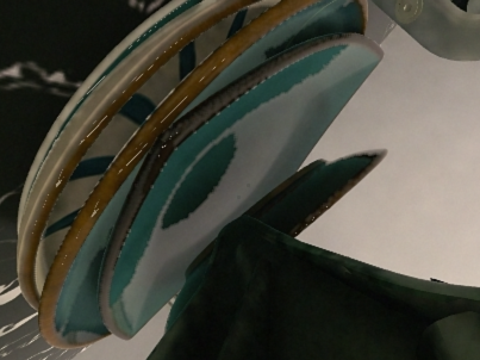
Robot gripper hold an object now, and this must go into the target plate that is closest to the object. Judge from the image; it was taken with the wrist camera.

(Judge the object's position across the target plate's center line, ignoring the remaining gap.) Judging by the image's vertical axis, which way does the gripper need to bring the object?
Up
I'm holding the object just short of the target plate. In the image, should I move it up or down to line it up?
up
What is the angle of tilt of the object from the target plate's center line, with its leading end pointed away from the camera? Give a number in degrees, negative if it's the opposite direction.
-1
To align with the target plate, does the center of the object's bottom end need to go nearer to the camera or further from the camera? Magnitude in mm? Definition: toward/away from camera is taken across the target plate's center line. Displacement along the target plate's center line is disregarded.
Can't tell exactly from this view: probably between 15.0 mm nearer and 0.0 mm. I'd look again from closer, or from another side.
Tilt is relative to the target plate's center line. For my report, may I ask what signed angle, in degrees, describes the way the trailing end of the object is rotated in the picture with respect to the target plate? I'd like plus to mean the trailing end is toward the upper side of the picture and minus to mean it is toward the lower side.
-5°
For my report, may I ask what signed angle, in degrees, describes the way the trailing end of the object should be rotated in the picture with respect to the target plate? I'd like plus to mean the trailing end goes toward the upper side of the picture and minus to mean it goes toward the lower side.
+5°
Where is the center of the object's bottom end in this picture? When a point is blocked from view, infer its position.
(255,218)
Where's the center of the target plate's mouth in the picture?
(254,182)
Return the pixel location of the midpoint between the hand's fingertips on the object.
(267,231)
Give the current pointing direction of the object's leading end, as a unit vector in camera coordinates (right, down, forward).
[-0.64, -0.77, 0.04]
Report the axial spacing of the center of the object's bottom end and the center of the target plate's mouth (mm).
14.9
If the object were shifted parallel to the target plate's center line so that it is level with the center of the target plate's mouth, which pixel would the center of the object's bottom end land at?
(239,201)
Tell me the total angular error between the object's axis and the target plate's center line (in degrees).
6
